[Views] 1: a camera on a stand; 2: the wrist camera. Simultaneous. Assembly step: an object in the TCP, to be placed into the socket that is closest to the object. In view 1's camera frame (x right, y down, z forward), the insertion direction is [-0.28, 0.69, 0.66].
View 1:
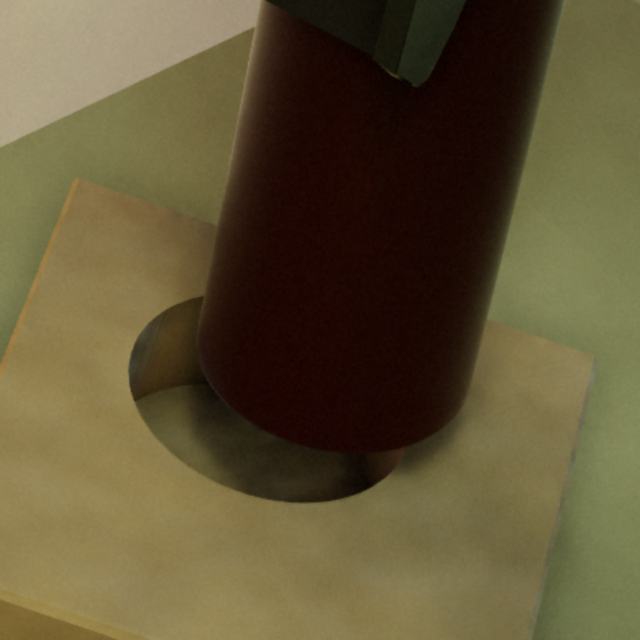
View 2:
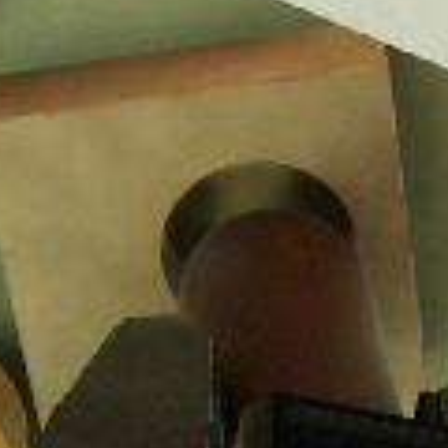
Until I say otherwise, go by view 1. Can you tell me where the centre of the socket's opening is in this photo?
[270, 395]
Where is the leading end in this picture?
[333, 363]
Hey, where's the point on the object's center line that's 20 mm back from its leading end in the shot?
[367, 204]
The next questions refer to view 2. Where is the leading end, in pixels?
[273, 296]
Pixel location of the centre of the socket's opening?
[259, 252]
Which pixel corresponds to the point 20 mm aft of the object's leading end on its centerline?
[279, 350]
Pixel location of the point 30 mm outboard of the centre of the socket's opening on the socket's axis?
[261, 352]
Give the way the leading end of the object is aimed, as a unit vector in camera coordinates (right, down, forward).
[-0.02, -0.30, 0.95]
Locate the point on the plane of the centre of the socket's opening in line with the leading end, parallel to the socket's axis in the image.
[273, 279]
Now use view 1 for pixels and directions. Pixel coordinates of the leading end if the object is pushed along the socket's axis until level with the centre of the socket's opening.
[318, 401]
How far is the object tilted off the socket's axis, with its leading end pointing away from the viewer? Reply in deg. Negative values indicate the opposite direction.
-2
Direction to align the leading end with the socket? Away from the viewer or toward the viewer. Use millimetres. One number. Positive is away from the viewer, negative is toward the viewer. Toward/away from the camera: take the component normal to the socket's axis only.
-1.5
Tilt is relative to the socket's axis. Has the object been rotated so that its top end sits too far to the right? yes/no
no
